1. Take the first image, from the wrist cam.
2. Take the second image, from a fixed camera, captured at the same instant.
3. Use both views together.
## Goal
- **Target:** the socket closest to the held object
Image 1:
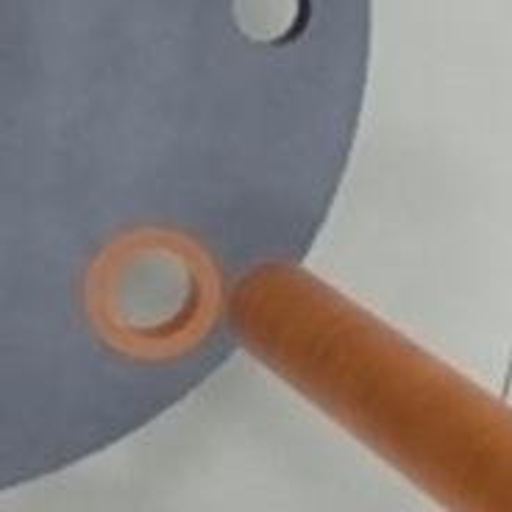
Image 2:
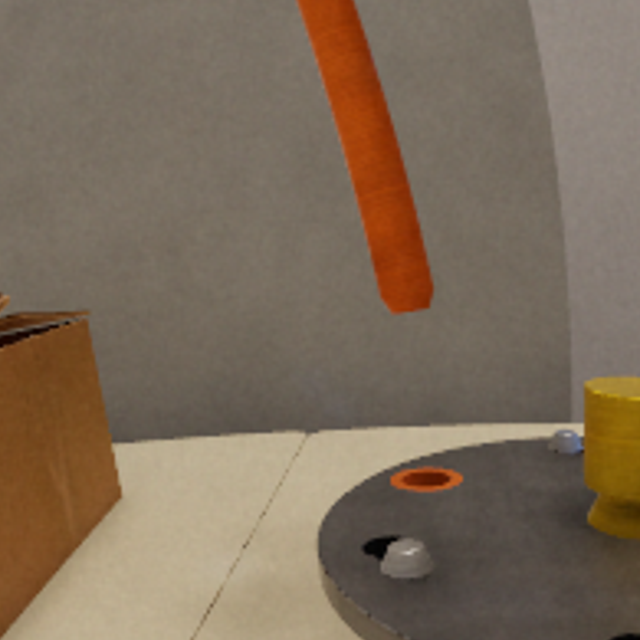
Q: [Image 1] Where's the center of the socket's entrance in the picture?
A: (154, 294)
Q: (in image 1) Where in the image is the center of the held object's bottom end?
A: (263, 301)
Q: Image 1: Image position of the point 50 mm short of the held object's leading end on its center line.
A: (467, 450)
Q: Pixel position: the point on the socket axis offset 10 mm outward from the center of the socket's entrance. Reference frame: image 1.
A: (172, 311)
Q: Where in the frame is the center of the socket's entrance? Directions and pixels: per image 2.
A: (426, 479)
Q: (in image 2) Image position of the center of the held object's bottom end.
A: (410, 310)
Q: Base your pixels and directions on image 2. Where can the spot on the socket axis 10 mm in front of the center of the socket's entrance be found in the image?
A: (424, 439)
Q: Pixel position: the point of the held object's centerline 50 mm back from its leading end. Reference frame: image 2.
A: (354, 91)
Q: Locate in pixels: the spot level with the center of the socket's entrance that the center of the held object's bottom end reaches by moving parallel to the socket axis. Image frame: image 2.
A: (424, 491)
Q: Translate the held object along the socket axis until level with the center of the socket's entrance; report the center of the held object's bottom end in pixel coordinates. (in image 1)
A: (171, 227)
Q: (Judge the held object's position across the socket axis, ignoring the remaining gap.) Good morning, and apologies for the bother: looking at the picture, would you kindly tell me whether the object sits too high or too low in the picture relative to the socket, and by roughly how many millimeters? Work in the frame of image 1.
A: Too high, by 8.8 mm
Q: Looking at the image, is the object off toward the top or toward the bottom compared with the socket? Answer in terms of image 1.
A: It's off toward the top of the image.
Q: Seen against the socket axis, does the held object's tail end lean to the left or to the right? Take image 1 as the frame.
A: right
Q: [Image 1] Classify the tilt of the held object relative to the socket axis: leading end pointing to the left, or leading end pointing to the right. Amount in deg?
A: left, 5 degrees
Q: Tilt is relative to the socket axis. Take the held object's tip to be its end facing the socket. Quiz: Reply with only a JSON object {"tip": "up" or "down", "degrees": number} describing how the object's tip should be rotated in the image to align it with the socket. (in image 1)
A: {"tip": "down", "degrees": 4}
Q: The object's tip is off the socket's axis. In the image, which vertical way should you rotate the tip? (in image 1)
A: Down
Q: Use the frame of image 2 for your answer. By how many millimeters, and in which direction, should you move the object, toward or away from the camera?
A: 9.5 mm away from the camera
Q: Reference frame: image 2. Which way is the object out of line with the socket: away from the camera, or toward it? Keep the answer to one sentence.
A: It is out of line toward the camera.
